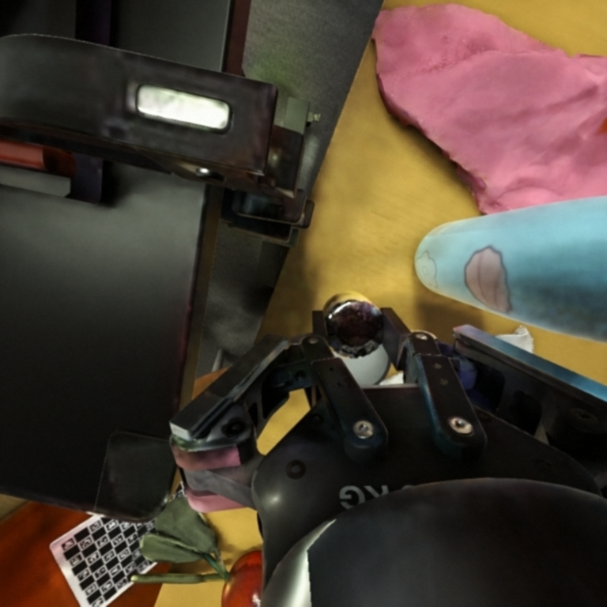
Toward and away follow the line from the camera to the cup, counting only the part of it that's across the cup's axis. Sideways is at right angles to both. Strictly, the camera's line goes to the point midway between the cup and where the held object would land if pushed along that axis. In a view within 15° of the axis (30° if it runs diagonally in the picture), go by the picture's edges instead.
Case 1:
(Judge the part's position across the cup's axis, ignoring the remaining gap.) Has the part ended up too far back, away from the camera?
No
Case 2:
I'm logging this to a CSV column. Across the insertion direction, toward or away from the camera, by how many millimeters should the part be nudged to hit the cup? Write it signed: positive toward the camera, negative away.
-33.9
